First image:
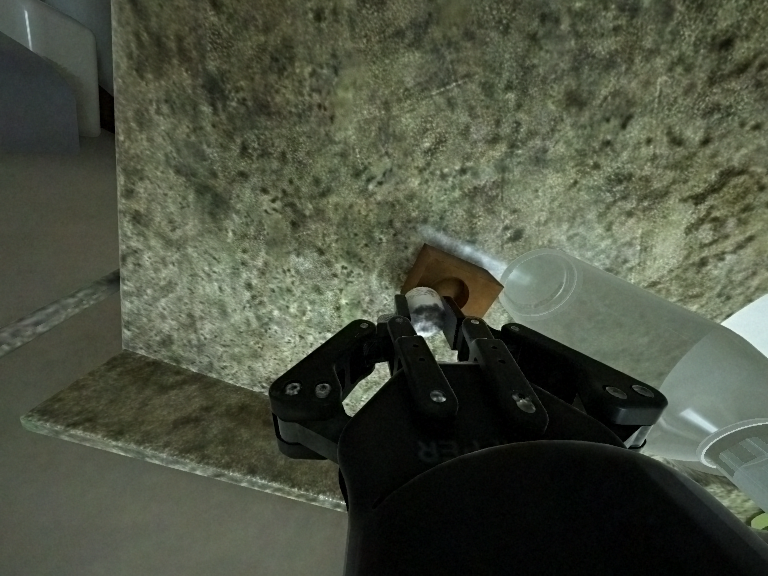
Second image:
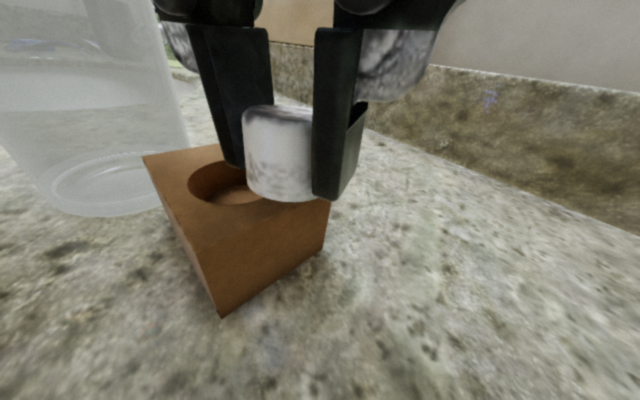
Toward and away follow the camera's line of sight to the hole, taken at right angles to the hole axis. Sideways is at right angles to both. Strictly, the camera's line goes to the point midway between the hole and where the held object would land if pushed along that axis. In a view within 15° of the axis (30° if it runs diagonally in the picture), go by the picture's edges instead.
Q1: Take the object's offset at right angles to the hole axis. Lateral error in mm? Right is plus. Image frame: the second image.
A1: 18.3 mm
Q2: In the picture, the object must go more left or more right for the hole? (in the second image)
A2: More left
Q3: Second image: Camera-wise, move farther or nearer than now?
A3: Farther
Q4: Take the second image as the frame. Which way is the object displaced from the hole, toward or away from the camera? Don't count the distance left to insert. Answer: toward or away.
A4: toward
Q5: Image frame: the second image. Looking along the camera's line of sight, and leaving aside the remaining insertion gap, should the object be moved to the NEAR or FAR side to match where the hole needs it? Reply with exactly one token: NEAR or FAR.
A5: FAR
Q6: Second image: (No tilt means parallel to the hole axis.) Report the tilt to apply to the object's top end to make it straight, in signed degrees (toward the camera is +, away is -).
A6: +5°
